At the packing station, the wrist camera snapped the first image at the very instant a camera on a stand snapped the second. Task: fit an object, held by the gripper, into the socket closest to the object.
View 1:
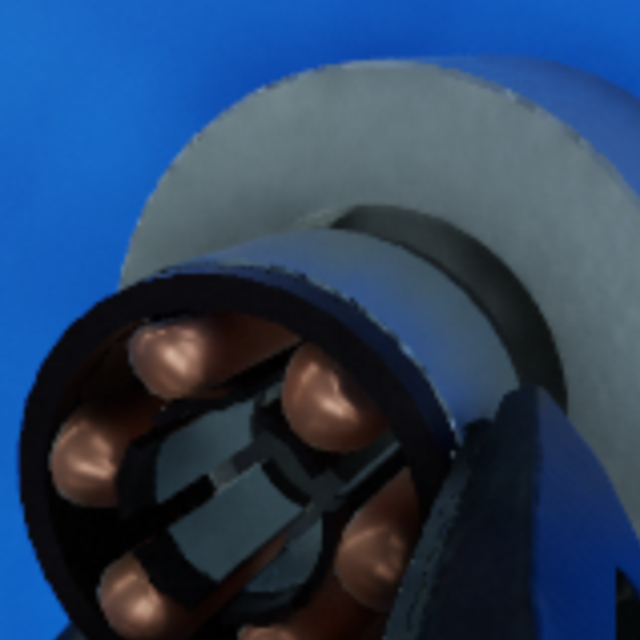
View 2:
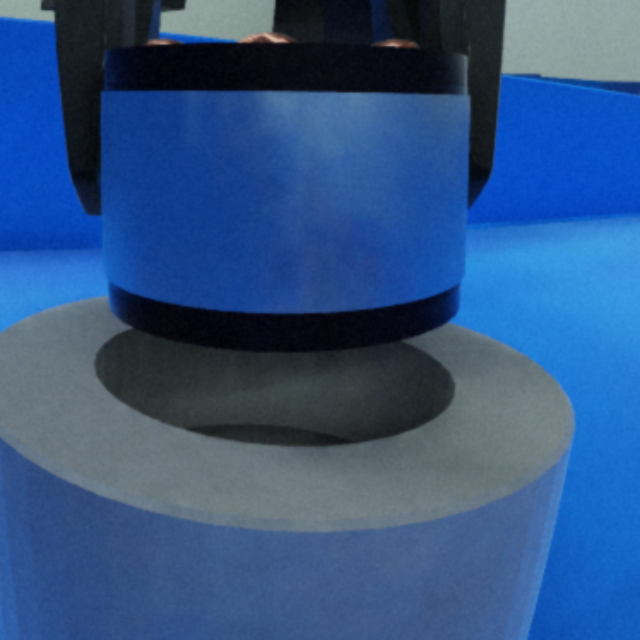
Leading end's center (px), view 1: (342, 426)
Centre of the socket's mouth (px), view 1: (378, 402)
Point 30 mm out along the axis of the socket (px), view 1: (214, 507)
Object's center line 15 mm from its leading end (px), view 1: (273, 477)
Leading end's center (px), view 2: (284, 297)
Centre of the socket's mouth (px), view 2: (275, 366)
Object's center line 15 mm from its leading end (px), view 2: (285, 147)
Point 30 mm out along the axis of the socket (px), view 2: (299, 69)
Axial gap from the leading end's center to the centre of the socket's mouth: 7.4 mm
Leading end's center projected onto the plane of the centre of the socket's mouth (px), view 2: (279, 366)
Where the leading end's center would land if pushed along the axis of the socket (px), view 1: (375, 404)

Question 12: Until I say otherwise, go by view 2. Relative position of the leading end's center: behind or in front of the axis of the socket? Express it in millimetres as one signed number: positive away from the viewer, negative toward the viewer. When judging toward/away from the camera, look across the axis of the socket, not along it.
0.1

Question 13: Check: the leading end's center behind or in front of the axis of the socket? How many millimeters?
0.1 mm behind

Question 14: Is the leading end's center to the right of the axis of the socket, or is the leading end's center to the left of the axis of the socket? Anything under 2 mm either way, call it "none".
none

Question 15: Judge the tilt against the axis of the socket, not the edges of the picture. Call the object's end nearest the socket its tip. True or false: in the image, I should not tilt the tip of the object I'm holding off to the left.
False

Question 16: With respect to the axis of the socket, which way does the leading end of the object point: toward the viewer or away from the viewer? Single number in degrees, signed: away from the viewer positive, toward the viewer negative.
-1

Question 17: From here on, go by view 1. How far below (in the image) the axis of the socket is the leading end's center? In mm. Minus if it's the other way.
0.3
